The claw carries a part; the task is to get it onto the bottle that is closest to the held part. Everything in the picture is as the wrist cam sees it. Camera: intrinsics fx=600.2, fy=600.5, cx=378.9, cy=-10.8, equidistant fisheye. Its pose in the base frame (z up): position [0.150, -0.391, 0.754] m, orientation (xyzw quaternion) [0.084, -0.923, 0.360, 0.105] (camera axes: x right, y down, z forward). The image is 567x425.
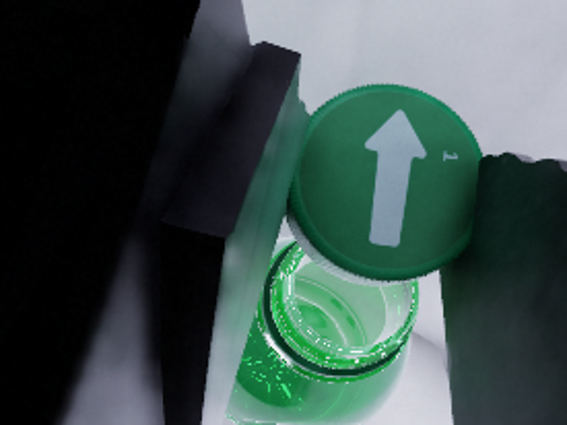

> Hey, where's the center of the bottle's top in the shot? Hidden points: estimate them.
(354, 289)

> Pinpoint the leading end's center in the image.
(376, 193)

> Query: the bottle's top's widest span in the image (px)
137 px

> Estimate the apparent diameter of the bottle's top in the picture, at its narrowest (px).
127 px

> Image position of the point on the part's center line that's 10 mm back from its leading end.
(388, 181)

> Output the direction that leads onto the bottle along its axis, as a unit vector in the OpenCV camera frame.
[-0.25, 0.65, 0.72]

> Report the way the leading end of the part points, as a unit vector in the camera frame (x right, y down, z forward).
[-0.19, 0.49, 0.85]

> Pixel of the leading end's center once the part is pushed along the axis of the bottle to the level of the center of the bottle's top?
(350, 230)

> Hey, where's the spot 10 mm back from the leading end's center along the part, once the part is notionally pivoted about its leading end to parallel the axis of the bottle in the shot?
(393, 168)

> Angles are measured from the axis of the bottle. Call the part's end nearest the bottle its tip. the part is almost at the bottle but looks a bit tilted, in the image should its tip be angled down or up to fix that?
its tip should be angled down.

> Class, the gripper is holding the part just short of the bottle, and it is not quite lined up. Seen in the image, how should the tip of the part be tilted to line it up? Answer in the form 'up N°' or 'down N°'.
down 12°

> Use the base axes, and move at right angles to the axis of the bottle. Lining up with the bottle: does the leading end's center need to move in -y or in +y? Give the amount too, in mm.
+y, 11.4 mm

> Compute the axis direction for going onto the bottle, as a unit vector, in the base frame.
[0.00, 0.00, -1.00]

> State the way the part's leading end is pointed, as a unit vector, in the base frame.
[-0.05, -0.21, -0.98]

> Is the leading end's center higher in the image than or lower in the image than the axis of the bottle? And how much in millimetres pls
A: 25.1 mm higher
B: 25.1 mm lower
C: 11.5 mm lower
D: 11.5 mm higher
D

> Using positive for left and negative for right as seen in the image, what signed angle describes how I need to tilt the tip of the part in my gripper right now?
4°

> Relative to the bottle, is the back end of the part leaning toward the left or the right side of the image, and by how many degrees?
Toward the left side, 4 degrees
